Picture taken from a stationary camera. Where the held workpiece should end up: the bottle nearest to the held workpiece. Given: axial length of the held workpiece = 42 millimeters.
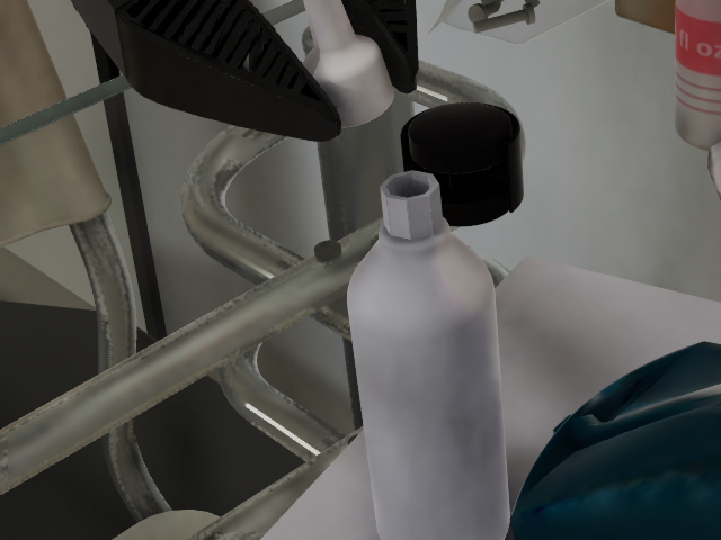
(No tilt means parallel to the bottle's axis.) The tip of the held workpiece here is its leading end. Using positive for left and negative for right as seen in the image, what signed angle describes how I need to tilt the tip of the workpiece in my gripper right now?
9°
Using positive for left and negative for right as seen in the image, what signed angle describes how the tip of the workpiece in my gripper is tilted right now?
-9°
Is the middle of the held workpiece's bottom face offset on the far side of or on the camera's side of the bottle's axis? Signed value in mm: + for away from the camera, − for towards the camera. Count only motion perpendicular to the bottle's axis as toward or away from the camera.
-2.9
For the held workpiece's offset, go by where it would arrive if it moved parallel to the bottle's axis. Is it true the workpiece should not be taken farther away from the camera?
No
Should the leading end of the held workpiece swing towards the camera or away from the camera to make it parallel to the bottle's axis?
Towards
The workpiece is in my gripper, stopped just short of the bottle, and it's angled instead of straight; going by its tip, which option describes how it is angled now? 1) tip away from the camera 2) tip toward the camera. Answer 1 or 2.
1
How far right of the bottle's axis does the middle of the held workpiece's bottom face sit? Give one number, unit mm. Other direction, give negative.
-10.8
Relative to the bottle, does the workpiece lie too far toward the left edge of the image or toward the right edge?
It lies too far toward the left edge.
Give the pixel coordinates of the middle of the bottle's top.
(409, 185)
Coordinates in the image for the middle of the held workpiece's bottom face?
(355, 106)
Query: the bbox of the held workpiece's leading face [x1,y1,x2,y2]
[316, 83, 395, 130]
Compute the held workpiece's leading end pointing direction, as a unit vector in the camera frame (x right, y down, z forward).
[0.26, 0.77, 0.59]
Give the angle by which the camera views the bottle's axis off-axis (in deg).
60
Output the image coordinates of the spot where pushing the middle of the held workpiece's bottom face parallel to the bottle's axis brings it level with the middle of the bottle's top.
(366, 196)
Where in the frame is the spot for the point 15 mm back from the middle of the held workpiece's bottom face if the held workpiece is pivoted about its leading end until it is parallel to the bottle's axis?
(348, 48)
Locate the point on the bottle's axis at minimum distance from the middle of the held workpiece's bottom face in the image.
(400, 95)
